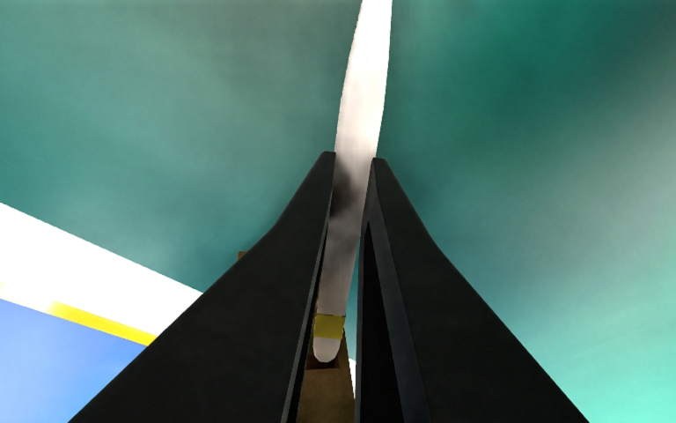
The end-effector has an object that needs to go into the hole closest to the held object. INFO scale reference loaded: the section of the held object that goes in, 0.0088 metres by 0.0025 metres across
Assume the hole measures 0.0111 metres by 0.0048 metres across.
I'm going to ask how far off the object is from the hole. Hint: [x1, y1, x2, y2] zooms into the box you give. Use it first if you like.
[240, 260, 370, 390]
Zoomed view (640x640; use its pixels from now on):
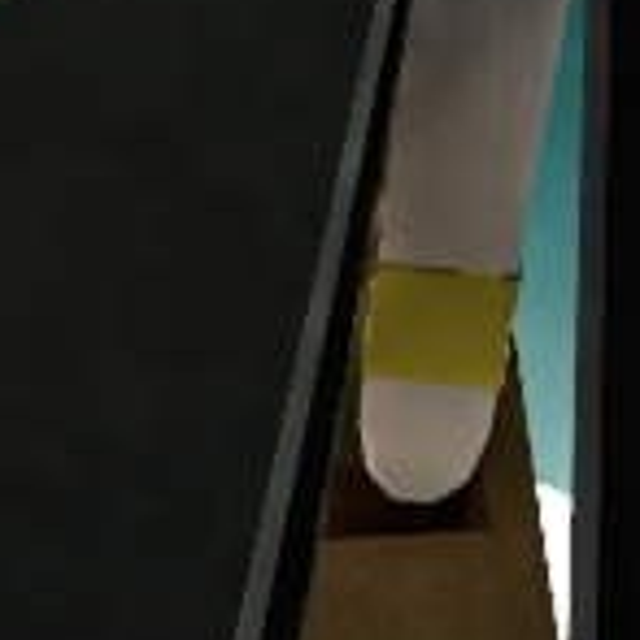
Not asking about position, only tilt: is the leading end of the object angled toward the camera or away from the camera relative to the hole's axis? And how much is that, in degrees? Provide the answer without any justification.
Toward, 15 degrees
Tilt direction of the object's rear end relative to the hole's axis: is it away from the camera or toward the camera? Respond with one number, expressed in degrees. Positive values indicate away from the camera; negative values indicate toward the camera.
15
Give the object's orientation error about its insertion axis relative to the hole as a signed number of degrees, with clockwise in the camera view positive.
9°
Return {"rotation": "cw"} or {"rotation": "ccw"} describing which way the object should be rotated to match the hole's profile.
{"rotation": "ccw"}
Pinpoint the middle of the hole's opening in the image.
[400, 499]
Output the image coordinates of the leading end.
[415, 488]
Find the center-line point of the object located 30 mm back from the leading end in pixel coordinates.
[466, 106]
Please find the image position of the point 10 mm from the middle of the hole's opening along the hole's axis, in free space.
[415, 419]
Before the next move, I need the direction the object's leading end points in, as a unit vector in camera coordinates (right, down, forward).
[-0.11, 0.90, 0.42]
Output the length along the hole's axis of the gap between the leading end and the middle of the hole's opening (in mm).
1.5 mm
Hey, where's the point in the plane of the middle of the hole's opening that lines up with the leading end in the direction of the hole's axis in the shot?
[412, 499]
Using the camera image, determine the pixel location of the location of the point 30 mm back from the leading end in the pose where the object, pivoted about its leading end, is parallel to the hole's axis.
[470, 213]
